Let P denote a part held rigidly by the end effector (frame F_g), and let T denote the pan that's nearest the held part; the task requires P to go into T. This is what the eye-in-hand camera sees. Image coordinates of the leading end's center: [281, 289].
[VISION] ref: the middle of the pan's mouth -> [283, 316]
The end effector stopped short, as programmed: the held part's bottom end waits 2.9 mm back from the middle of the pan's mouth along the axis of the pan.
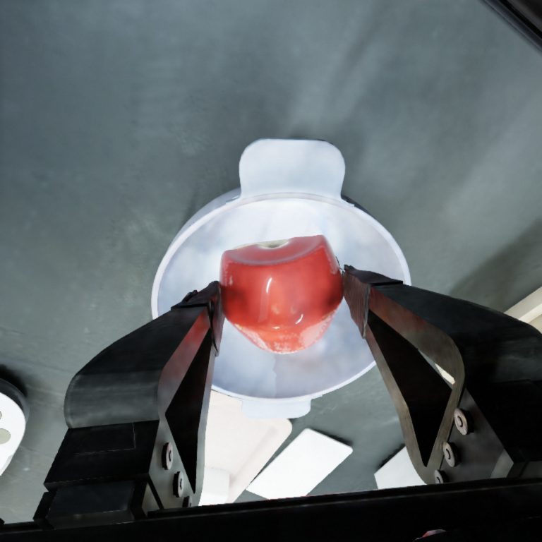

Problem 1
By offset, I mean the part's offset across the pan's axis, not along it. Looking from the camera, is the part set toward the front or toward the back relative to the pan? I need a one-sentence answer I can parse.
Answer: It is set toward the front.
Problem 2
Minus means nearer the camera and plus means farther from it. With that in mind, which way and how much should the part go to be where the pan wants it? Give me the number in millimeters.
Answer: +17 mm
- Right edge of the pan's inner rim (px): [406, 299]
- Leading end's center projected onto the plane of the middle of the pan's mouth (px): [280, 286]
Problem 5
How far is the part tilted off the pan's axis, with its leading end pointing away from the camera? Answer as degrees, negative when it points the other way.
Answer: +4
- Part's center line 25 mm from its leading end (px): [287, 323]
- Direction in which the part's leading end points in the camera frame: [-0.06, -0.45, 0.89]
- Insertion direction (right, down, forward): [-0.06, -0.52, 0.85]
